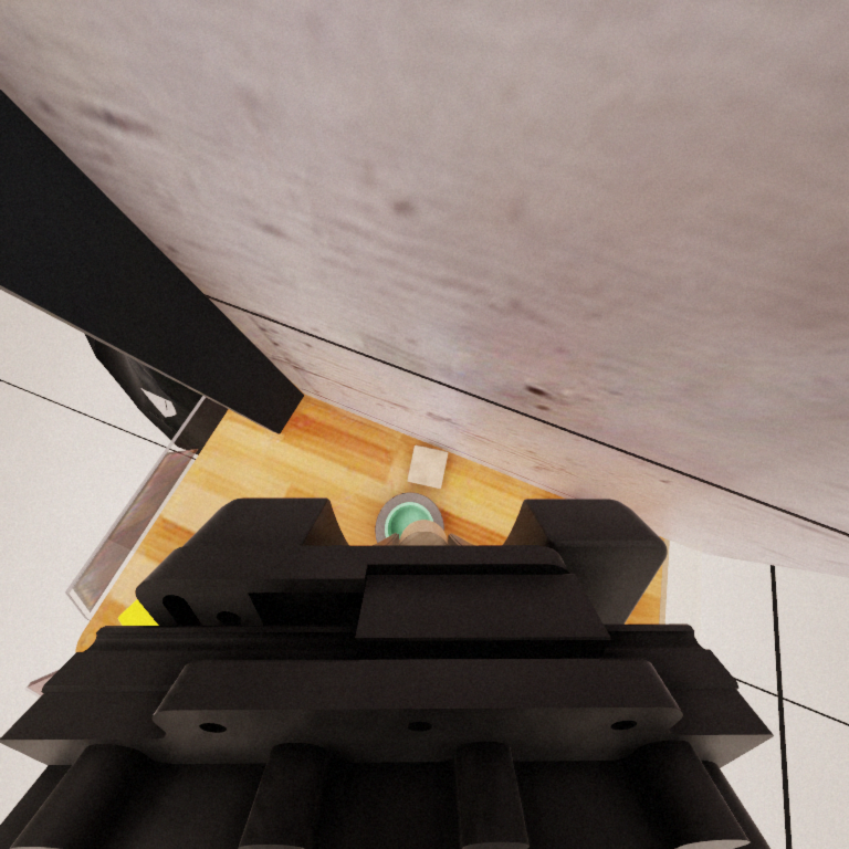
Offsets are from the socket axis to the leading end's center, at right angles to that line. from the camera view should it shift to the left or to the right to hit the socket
to the left
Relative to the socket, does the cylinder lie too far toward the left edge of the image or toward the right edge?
It lies too far toward the right edge.
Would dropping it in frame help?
No
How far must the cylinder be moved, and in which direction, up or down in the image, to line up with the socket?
7.8 mm up
